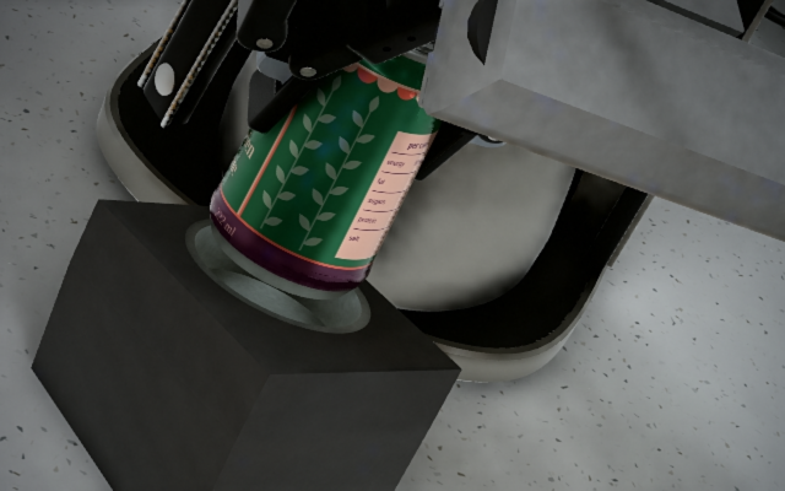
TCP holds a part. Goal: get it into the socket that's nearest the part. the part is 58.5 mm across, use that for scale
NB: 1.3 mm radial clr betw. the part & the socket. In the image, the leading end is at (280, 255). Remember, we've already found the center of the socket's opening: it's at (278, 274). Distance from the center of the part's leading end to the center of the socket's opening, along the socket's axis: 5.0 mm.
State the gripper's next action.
Swing the part's back end 2° away from the camera, pivoting on its leading end. Move the part 2 mm right and 4 mm towards the camera. Then push it straight in.

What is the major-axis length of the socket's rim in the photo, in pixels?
182

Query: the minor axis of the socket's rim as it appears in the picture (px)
70

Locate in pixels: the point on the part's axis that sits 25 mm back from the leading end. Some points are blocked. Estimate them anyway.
(312, 193)

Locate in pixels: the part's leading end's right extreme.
(349, 290)

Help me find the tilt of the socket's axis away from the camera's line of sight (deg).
67

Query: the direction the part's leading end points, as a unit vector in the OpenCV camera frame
[-0.44, 0.81, 0.38]

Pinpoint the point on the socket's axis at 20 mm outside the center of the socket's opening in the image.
(303, 224)

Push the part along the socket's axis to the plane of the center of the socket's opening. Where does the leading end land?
(274, 267)

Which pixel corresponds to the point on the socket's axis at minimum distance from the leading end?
(285, 262)
